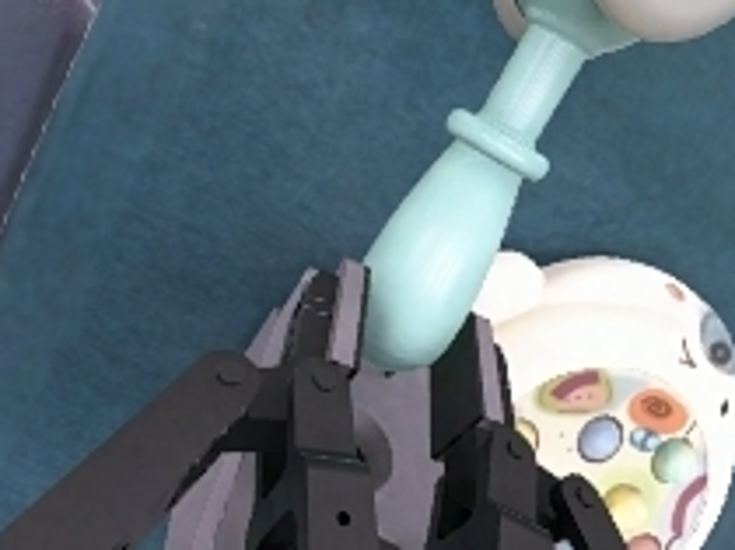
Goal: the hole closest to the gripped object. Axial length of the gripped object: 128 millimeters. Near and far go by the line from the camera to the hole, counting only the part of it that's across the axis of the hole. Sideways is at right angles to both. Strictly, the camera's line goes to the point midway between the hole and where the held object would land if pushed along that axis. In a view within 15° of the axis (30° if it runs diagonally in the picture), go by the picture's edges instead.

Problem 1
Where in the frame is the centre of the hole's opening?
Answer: (345, 445)

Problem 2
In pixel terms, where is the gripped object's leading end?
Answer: (372, 362)

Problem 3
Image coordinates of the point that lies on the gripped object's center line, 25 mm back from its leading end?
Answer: (416, 288)

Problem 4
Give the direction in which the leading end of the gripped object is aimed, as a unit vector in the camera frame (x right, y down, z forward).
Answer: [-0.47, 0.81, 0.36]

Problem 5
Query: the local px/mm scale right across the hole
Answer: 3.1

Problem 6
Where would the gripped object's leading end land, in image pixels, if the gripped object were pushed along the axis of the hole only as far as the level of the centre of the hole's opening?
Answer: (321, 423)

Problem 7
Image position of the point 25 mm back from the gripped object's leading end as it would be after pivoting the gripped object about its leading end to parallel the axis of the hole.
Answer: (420, 306)

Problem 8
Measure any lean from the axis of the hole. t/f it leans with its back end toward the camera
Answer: false

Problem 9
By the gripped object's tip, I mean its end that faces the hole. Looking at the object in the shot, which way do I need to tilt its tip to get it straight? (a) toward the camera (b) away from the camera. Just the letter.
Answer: b

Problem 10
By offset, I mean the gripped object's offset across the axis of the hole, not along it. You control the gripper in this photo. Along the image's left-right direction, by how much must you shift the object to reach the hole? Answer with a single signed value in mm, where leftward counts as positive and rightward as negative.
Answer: -11 mm

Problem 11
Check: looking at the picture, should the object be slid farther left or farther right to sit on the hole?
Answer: Farther right
